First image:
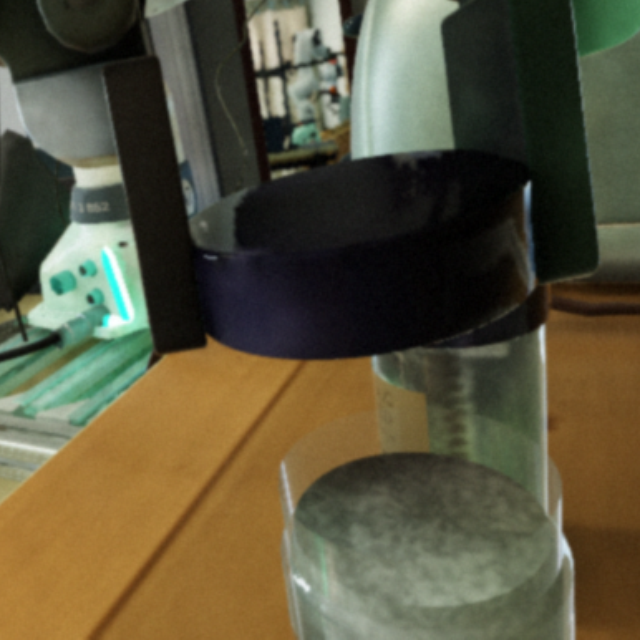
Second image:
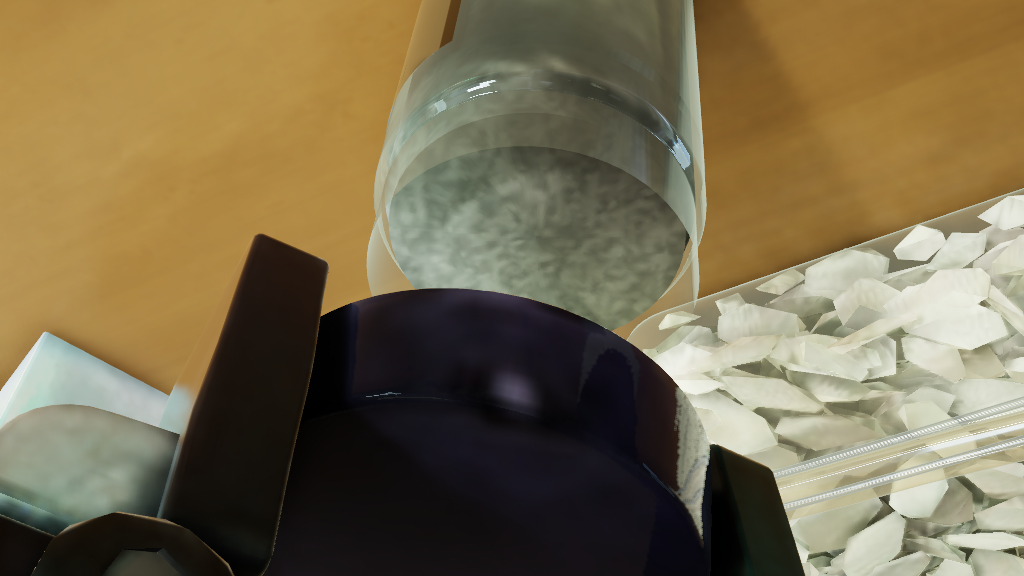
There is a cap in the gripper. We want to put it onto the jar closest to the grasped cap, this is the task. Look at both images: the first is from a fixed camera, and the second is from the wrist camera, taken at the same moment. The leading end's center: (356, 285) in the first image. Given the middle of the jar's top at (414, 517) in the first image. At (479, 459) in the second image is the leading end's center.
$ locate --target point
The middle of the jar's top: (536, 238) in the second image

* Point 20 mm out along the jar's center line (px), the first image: (403, 403)
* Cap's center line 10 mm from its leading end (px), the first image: (345, 216)
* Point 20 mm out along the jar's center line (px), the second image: (524, 353)
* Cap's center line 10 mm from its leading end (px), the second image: (462, 543)
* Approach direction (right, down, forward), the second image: [0.08, -0.67, 0.74]
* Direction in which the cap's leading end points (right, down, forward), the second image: [0.13, -0.66, 0.74]
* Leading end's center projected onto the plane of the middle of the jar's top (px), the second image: (510, 212)
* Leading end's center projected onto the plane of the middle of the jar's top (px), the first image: (380, 515)
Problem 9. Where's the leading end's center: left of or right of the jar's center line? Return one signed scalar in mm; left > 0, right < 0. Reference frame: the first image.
+5
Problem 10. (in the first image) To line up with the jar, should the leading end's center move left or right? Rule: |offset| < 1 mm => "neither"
Right
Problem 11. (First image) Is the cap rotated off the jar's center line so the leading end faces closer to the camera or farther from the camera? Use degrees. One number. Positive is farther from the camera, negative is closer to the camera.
+2
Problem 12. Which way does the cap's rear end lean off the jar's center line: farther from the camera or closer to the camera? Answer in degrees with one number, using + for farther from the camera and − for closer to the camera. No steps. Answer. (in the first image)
-2
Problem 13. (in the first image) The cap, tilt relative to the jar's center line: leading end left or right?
Right
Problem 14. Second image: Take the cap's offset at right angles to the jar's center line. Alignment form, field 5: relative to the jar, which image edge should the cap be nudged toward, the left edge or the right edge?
Right edge
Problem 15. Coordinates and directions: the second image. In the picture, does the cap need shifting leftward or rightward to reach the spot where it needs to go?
It needs shifting rightward.
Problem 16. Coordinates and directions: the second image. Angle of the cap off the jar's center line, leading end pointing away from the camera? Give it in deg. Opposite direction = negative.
0
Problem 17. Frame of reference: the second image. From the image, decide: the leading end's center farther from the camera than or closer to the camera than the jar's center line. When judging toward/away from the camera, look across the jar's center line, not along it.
Closer
